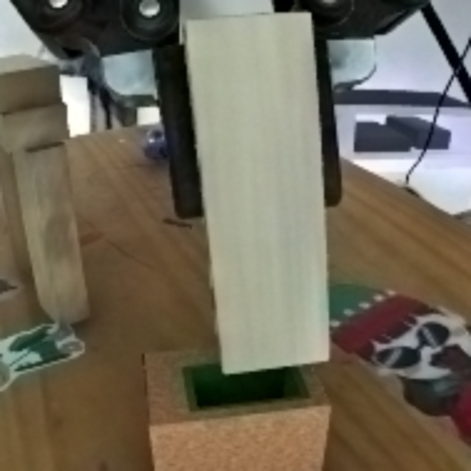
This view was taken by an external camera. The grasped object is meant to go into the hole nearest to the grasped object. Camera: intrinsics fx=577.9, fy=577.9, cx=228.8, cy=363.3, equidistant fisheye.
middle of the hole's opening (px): x=244, y=382
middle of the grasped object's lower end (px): x=271, y=355
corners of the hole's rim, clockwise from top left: x=190, y=368, x=286, y=358, x=301, y=395, x=197, y=408
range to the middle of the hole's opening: 14.7 cm
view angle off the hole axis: 51°
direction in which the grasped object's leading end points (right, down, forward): [0.10, 0.89, 0.45]
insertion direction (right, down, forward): [0.01, 0.80, 0.60]
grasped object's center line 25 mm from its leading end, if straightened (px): x=275, y=259
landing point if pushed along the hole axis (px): x=270, y=394
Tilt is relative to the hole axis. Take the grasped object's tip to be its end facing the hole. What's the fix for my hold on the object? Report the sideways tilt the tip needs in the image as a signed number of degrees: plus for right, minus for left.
-6°
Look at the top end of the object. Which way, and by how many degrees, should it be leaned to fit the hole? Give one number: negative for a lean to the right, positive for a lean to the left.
-6°
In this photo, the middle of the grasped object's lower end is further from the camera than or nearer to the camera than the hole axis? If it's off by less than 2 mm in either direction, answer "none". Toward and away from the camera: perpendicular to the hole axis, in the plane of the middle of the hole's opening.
nearer
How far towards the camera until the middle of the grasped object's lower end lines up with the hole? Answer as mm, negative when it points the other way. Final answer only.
-4.6
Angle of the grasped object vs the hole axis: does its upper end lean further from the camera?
yes
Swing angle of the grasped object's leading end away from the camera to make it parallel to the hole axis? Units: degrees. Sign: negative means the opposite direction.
+10
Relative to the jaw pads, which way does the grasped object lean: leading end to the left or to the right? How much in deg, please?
0°
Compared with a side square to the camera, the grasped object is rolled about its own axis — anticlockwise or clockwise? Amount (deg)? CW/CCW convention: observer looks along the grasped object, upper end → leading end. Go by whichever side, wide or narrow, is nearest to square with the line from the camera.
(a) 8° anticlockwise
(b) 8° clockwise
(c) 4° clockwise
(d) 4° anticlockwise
a
